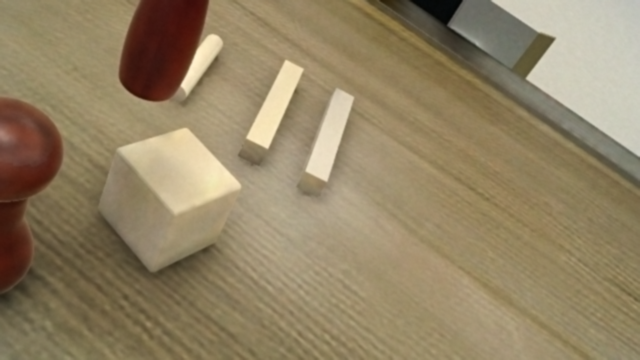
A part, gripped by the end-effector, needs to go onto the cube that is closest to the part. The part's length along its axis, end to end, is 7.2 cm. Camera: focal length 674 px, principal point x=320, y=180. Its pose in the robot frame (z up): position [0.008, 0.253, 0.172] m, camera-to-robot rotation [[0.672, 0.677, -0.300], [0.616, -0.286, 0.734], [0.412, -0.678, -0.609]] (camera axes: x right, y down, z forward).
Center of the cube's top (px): x=181, y=166
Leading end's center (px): x=147, y=82
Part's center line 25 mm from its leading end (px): x=172, y=12
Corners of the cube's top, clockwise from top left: x=115, y=146, x=187, y=125, x=244, y=185, x=175, y=214
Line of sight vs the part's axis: 51.8°
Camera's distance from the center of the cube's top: 21.5 cm
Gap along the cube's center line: 0.024 m
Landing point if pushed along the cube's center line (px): x=127, y=142
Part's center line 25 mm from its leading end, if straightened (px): x=171, y=9
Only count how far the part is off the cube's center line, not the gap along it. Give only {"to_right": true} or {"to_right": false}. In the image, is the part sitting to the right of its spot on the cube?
{"to_right": false}
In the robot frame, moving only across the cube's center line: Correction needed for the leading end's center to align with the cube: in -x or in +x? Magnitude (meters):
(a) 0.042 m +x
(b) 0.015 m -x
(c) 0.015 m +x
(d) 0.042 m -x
c
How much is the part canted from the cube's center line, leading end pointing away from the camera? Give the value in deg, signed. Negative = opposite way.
1.9
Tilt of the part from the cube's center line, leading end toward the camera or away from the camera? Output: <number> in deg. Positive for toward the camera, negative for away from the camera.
-1.9
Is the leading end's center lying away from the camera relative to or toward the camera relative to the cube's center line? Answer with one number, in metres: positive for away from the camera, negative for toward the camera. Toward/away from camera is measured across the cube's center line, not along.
0.002
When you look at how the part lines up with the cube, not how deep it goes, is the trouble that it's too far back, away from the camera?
Yes
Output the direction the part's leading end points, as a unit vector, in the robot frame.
[-0.04, 0.01, -1.00]
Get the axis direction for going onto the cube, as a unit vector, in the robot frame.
[0.00, 0.00, -1.00]
